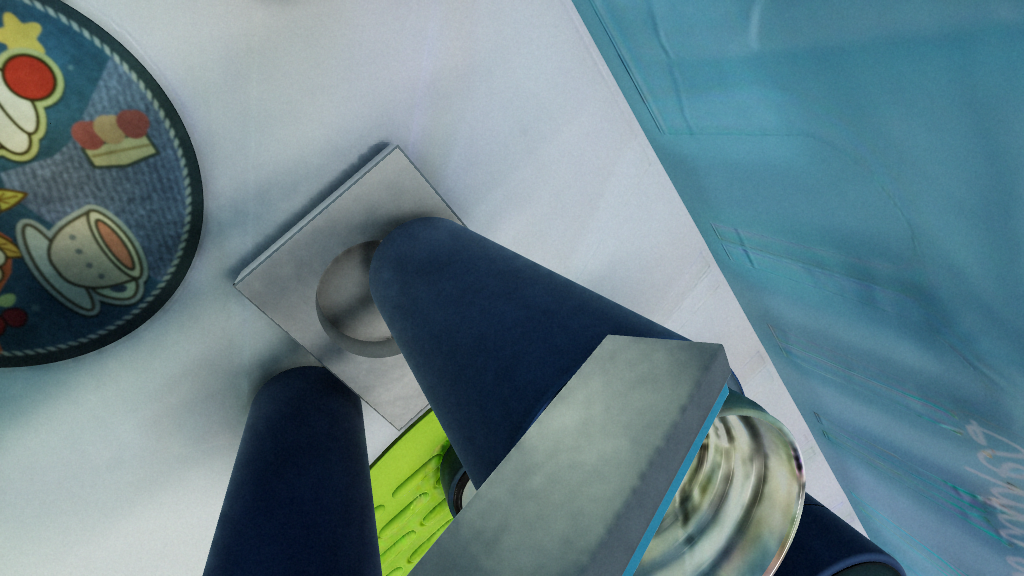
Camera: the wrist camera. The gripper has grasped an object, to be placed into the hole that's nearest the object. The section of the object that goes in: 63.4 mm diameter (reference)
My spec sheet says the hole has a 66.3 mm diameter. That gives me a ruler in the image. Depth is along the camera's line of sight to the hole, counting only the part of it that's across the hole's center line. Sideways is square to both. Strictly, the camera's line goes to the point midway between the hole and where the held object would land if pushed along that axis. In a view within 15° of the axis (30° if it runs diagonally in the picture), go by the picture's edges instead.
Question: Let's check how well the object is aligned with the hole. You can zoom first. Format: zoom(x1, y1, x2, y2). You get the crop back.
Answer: zoom(240, 70, 650, 480)
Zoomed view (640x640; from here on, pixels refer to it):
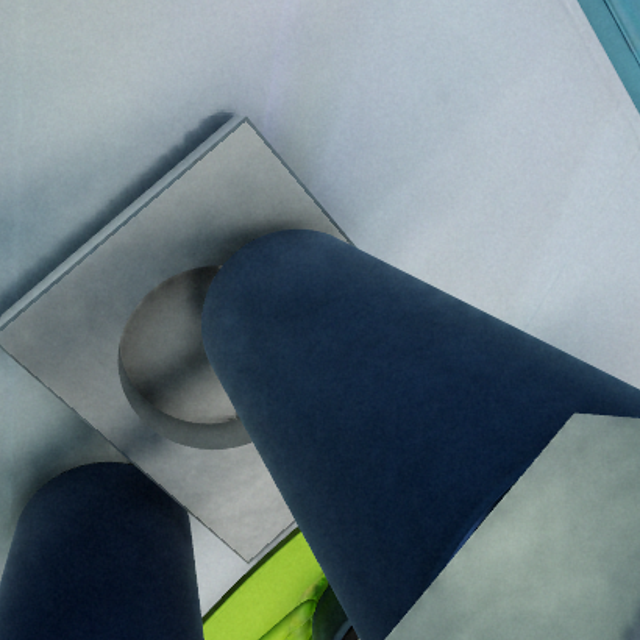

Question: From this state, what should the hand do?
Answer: Swing the object's back end 4° left, pivoting on its leading end. Shift the object 29 mm left and 4 mm away from the camera. Then guide it straight in.

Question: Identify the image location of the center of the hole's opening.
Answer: (220, 360)

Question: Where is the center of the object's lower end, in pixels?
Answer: (295, 320)

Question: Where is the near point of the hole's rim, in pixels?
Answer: (176, 274)

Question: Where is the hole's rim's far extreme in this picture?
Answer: (260, 438)

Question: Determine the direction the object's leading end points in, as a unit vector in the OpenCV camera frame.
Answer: [-0.38, -0.25, 0.89]

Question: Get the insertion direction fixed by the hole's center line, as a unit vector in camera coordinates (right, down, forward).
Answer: [-0.31, -0.27, 0.91]

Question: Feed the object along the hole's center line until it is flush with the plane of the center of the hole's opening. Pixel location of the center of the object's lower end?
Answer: (291, 315)

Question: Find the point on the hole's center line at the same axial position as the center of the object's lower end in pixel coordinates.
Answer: (221, 366)

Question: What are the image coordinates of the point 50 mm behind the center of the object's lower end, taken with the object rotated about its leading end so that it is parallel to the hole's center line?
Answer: (325, 363)
